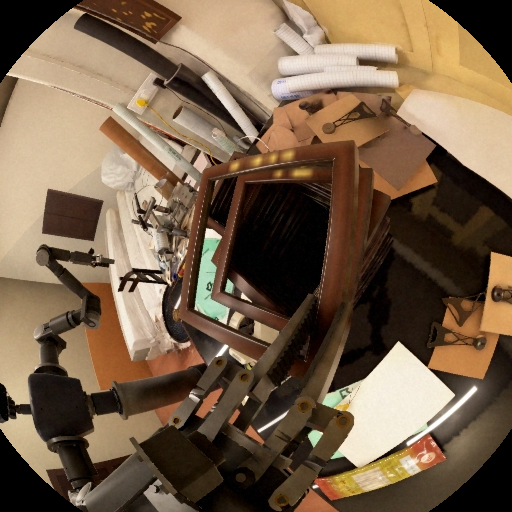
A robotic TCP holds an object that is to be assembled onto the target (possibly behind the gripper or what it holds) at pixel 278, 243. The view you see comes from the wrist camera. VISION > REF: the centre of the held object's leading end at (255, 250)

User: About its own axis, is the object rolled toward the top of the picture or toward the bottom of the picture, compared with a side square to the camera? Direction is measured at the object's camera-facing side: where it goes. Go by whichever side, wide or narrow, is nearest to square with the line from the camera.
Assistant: Up
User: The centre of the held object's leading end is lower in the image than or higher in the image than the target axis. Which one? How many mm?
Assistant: 12.6 mm lower
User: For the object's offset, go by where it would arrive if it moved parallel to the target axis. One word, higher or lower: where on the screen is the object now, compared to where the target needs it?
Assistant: lower
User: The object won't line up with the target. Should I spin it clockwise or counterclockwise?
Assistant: Spin it 4° clockwise.
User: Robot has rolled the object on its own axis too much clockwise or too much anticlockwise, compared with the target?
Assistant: anticlockwise
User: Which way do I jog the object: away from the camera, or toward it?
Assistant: away
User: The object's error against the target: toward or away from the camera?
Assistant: Toward
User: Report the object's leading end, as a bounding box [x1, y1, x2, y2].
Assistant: [188, 149, 358, 379]
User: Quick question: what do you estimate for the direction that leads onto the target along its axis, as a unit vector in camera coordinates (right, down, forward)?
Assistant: [0.60, 0.12, 0.79]
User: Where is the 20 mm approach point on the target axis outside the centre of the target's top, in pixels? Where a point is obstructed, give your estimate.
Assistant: (268, 240)
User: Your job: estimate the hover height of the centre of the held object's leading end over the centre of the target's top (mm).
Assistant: 40.0
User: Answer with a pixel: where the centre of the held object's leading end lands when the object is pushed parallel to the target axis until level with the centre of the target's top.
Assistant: (278, 255)
